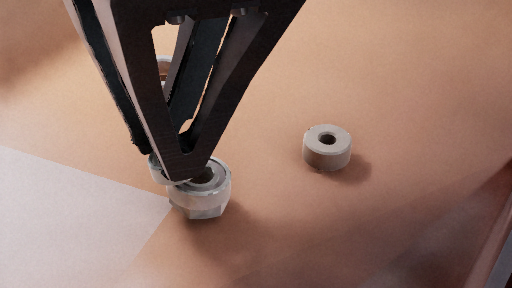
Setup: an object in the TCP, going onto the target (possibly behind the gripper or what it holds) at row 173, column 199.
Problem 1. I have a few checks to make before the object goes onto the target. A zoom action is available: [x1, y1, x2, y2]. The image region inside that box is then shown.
[110, 118, 280, 288]
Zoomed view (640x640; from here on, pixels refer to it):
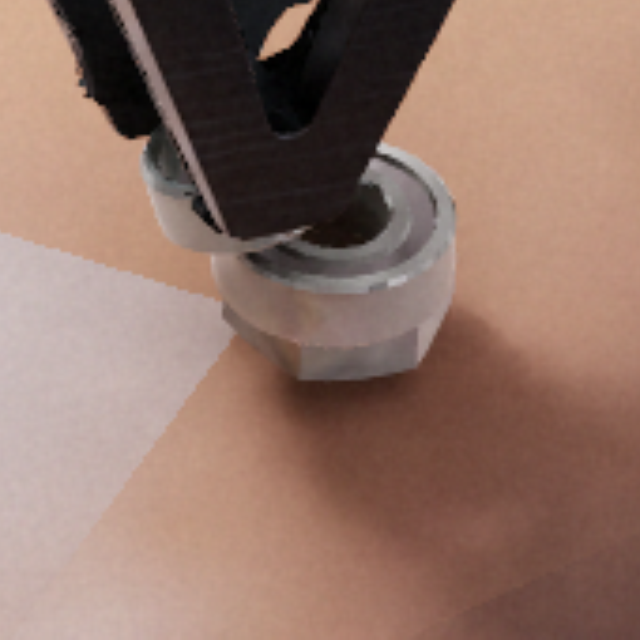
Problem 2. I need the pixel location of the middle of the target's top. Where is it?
(335, 208)
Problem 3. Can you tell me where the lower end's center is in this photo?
(257, 198)
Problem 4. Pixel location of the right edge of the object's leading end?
(354, 176)
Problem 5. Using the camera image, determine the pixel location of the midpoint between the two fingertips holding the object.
(225, 156)
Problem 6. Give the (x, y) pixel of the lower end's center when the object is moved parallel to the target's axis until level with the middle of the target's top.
(256, 235)
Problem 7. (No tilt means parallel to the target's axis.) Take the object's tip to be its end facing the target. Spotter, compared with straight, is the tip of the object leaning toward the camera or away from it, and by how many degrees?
Toward the camera, 6°
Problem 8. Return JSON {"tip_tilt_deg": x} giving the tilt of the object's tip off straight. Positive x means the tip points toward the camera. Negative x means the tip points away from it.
{"tip_tilt_deg": 6}
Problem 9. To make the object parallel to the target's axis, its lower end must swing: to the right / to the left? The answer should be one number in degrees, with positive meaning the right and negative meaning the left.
-18
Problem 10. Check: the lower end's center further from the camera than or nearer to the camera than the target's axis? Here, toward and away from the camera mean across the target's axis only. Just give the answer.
Nearer
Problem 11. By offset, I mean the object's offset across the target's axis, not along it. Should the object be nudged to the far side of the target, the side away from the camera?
Yes
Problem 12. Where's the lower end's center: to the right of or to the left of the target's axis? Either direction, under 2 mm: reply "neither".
Left
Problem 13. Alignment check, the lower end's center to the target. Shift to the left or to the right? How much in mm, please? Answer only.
Right, 6.9 mm
